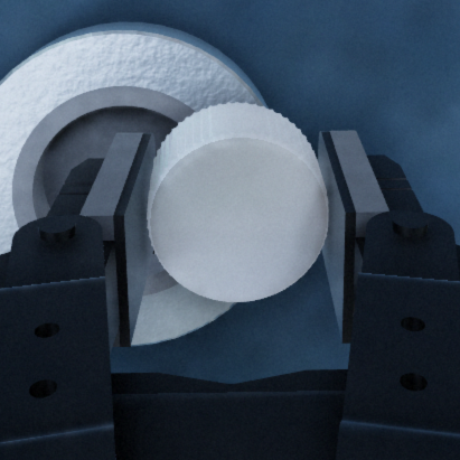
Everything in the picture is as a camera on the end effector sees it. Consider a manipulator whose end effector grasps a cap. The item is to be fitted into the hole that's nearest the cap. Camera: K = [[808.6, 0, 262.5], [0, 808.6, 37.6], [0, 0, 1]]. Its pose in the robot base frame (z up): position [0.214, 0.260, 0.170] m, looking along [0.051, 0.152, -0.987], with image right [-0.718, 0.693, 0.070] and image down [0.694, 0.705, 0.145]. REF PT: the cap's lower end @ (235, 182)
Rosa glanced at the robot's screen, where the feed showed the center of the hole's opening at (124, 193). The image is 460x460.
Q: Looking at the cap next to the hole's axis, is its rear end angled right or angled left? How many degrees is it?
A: right, 1°
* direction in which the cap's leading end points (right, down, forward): [-0.07, -0.21, 0.97]
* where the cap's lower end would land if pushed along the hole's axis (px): (234, 171)

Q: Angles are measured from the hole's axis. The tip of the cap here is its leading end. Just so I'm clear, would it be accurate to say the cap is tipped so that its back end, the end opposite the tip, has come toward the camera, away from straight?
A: No
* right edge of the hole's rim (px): (214, 201)

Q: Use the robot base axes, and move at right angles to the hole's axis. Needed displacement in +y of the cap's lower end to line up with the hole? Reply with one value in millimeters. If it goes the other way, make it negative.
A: -12.3

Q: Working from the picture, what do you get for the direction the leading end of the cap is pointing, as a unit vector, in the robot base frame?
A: [-0.05, -0.05, -1.00]
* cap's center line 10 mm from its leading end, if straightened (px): (237, 200)

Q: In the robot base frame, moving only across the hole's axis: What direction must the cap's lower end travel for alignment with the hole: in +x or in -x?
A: +x

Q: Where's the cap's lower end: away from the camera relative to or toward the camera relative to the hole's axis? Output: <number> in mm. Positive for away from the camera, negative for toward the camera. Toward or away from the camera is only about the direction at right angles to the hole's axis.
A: -6.7

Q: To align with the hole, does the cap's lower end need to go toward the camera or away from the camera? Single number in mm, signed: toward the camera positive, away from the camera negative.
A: -6.7
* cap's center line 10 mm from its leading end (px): (237, 204)

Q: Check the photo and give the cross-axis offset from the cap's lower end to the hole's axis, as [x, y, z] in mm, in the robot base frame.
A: [18.8, -12.3, 0.0]
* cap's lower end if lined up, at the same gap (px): (120, 206)
